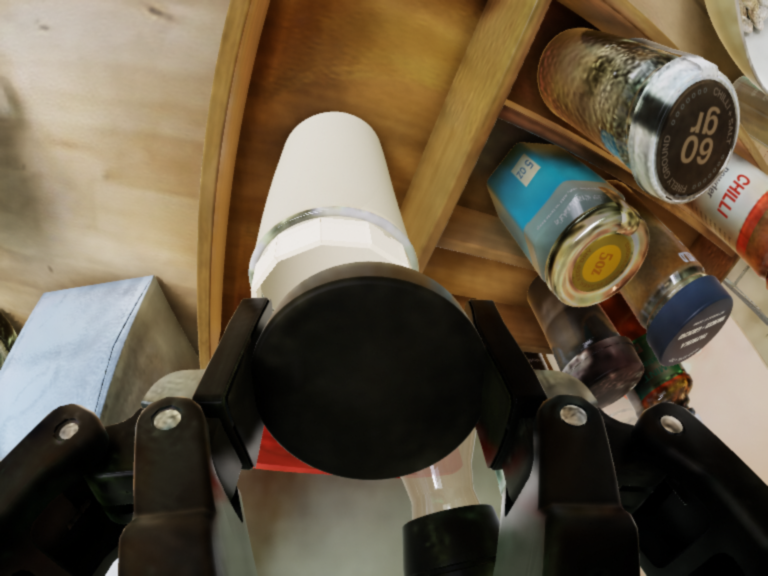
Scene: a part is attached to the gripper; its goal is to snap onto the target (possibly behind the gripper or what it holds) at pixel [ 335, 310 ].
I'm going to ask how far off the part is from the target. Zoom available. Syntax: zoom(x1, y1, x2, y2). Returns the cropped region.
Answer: zoom(130, 160, 530, 560)
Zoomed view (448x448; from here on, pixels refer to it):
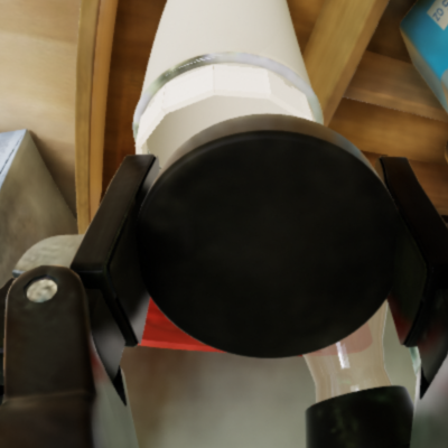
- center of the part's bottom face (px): [267, 230]
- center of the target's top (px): [230, 168]
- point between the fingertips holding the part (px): [267, 186]
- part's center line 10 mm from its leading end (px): [268, 256]
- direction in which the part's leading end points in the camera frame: [-0.05, -0.29, 0.96]
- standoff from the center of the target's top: 17 mm
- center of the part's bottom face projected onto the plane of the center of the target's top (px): [260, 172]

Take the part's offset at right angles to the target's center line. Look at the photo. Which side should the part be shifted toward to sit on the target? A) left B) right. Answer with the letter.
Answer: A

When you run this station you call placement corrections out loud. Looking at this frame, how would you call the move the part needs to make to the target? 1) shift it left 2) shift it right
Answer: 1

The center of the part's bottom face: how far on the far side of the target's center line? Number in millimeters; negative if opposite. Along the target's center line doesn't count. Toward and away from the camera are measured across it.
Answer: 2

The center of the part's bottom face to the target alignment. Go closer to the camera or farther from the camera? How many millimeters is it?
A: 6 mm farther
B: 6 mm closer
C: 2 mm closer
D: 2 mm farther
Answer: C

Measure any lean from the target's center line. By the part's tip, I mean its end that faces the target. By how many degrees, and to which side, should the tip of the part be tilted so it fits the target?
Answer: 4° to the left

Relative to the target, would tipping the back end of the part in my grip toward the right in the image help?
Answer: Yes

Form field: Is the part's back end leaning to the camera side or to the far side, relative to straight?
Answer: The back end leans 25° to the camera side.
